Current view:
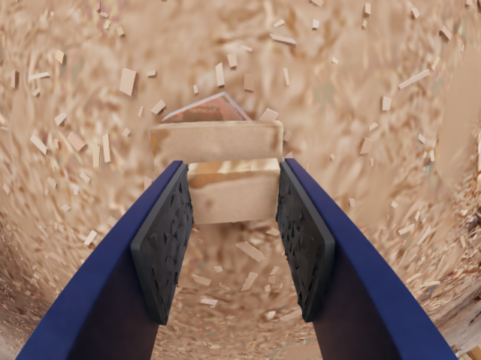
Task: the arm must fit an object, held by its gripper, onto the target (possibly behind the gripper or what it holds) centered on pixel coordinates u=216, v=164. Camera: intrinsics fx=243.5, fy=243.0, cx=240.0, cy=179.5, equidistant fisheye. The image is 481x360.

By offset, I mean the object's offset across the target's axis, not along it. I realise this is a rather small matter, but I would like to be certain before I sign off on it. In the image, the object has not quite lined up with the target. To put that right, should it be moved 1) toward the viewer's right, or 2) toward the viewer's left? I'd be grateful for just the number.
2
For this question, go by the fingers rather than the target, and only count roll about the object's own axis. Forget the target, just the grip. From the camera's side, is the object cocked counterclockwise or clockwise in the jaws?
counterclockwise
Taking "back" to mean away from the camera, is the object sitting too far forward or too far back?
too far back
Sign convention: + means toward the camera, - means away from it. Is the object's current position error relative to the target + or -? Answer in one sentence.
The error is -.
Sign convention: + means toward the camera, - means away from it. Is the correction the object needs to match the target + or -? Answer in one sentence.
The correction is +.
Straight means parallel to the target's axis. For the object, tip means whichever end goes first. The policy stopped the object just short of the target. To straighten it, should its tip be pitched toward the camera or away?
Its tip should be pitched away from the camera.
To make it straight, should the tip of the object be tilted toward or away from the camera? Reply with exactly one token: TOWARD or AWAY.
AWAY
